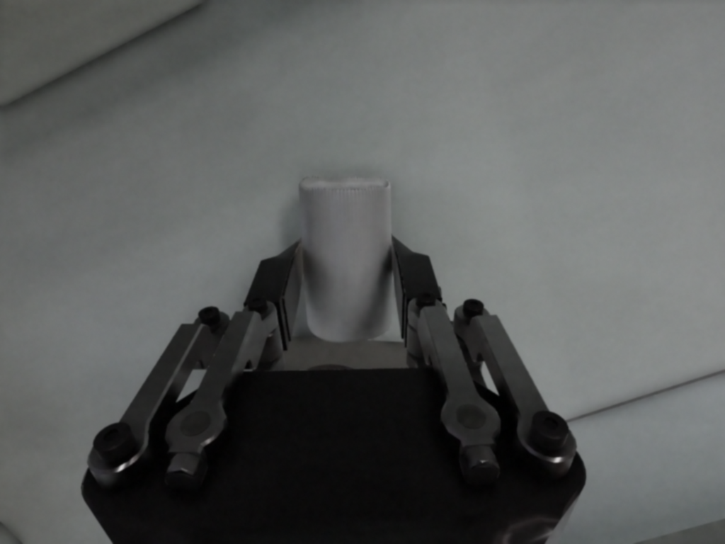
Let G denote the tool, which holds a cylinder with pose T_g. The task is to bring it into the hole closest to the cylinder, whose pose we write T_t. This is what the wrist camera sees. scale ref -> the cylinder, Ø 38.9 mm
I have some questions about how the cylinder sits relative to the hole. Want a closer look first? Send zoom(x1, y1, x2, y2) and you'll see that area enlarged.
zoom(180, 120, 510, 450)
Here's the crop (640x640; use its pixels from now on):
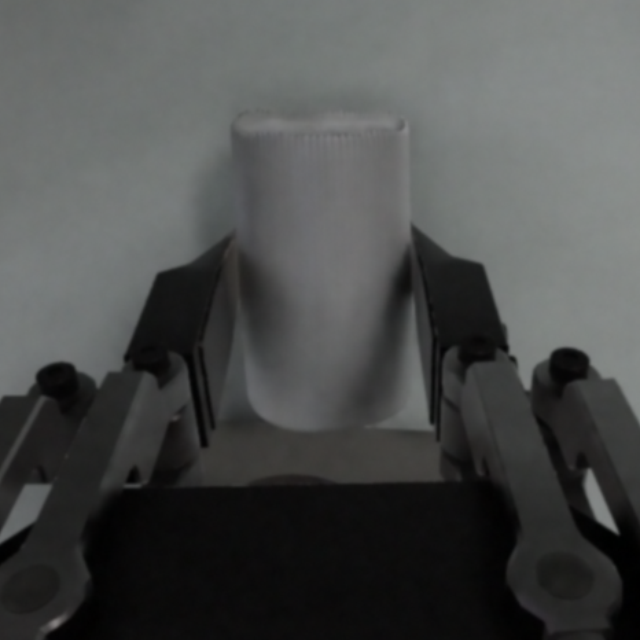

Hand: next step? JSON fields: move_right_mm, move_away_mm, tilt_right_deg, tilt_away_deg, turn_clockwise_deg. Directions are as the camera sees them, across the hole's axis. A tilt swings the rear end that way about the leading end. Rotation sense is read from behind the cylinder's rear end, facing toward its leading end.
{"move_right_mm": -6.1, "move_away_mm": -6.5, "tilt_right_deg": 6, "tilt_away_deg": -1, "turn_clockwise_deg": 0}

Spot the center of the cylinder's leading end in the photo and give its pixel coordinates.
(330, 396)

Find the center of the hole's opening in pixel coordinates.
(295, 522)

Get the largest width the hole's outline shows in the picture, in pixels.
163 px

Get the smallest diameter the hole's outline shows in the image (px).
106 px

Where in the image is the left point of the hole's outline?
(211, 517)

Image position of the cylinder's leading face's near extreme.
(328, 437)

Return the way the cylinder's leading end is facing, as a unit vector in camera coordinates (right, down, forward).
[0.03, 0.94, 0.34]

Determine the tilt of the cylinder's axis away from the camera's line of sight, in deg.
63°

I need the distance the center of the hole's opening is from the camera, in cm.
19.7 cm

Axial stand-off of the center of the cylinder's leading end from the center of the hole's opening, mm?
30.8 mm

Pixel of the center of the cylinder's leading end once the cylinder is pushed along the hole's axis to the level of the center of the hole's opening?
(321, 507)

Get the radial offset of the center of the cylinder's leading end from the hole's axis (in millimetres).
8.9 mm
